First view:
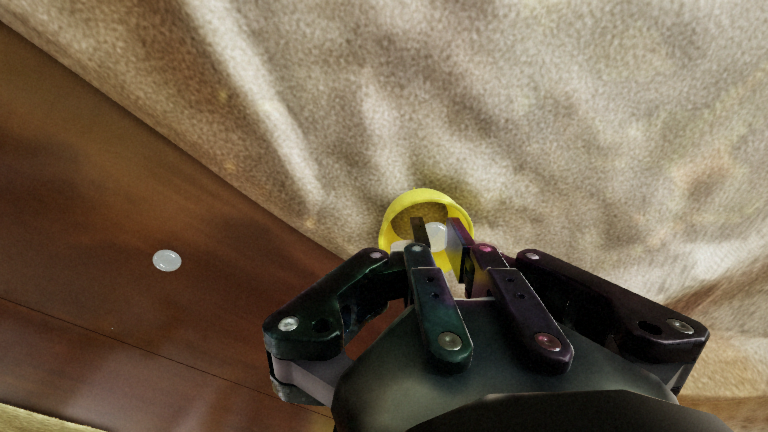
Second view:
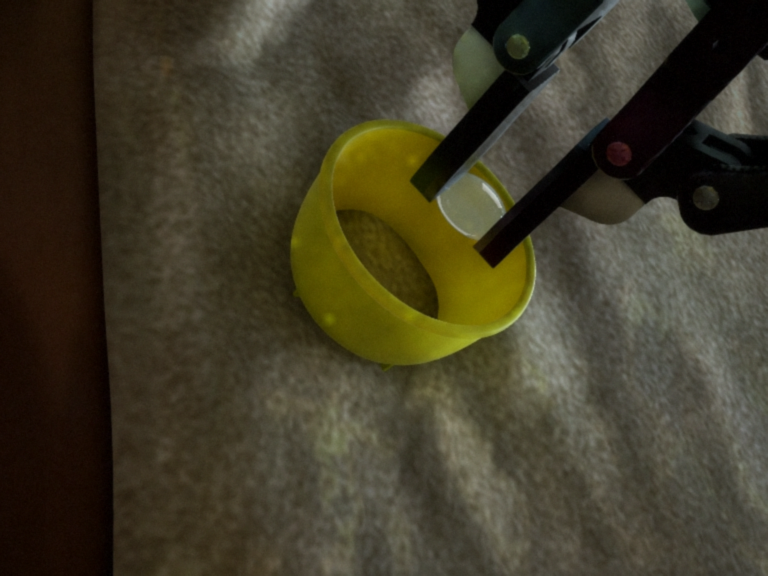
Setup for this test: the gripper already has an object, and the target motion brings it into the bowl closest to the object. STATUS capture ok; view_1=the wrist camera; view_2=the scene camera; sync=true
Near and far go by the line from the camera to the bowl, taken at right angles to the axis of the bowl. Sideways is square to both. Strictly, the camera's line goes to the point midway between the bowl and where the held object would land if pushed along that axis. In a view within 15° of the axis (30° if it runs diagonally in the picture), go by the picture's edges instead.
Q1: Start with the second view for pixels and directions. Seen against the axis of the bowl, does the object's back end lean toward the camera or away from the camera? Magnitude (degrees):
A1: away, 8.0°
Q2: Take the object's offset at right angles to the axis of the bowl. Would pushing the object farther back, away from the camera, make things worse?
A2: Yes
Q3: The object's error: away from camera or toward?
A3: Away from the camera.
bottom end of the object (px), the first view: (432, 234)
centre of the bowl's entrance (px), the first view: (426, 241)
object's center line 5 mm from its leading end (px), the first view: (434, 238)
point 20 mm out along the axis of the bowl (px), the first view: (432, 261)
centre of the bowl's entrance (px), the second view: (435, 221)
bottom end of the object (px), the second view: (463, 214)
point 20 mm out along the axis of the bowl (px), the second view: (484, 173)
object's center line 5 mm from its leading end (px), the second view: (476, 201)
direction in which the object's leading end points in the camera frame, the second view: [-0.56, 0.57, 0.60]
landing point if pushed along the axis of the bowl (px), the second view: (457, 219)
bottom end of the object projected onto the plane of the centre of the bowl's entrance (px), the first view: (432, 232)
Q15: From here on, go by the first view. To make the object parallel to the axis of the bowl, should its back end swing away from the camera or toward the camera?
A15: away
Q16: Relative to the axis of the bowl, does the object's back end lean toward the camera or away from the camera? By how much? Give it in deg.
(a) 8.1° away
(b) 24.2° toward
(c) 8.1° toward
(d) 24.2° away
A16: c
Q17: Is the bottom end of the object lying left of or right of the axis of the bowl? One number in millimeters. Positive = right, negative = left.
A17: 5.0
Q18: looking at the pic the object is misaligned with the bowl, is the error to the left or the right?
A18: to the right
